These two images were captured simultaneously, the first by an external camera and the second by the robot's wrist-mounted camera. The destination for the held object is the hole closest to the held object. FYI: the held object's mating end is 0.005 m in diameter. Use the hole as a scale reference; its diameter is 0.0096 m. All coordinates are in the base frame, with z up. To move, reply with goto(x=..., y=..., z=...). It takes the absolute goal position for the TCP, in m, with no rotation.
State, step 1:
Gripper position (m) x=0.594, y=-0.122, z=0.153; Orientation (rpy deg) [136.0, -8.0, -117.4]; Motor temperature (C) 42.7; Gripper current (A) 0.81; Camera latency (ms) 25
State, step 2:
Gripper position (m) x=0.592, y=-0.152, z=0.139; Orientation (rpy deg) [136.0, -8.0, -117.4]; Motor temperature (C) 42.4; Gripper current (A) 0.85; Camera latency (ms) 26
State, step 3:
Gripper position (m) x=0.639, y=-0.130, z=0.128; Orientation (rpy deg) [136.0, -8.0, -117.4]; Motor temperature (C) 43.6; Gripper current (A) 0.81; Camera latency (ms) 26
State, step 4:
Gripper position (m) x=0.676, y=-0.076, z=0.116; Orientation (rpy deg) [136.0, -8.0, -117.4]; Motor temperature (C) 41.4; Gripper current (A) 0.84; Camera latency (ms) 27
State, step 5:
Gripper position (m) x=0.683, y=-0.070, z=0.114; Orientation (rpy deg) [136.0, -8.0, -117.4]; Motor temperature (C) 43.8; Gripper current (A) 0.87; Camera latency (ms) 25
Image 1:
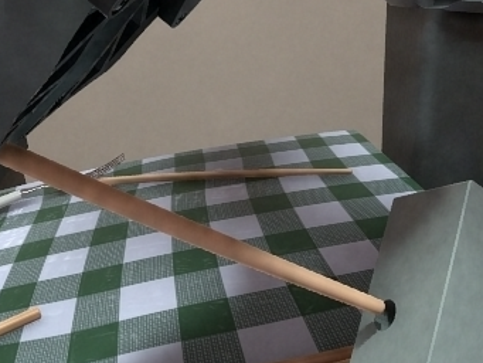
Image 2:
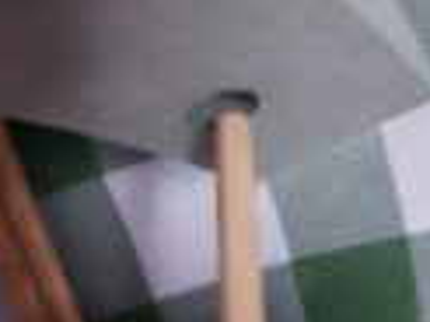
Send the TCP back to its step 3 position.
goto(x=0.639, y=-0.130, z=0.128)
